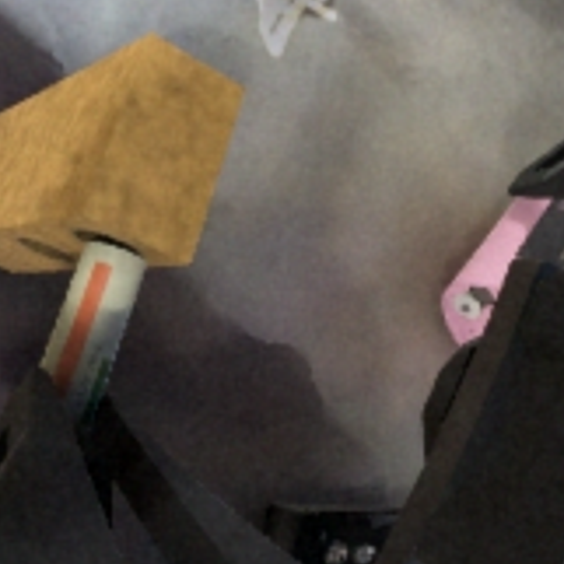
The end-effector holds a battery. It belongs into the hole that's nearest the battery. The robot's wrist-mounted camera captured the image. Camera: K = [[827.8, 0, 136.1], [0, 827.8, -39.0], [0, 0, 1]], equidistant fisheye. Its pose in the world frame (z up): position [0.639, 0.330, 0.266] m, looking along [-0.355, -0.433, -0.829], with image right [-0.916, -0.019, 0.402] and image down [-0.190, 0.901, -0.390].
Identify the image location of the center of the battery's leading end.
(117, 251)
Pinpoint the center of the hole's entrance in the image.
(106, 244)
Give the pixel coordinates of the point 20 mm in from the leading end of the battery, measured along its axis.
(87, 335)
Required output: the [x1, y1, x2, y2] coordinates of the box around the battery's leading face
[87, 238, 147, 263]
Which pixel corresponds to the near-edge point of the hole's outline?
(109, 236)
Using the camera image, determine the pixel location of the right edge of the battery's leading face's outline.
(147, 261)
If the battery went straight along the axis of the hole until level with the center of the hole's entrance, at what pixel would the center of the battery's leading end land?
(118, 248)
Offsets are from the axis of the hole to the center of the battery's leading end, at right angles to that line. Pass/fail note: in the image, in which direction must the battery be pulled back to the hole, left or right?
Left
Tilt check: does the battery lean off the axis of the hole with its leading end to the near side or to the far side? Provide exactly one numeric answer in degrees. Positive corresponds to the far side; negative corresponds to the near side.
0.9
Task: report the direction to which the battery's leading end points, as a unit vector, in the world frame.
[-0.33, -0.95, -0.02]
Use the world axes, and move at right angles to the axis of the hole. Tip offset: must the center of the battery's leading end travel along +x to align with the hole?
yes
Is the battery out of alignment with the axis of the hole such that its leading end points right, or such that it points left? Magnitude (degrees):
0.6° left
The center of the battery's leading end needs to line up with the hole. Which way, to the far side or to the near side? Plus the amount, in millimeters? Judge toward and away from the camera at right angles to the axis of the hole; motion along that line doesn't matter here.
Unclear from this view: somewhere between 12 mm to the near side and 3 mm to the far side. A closer look or another angle would help.
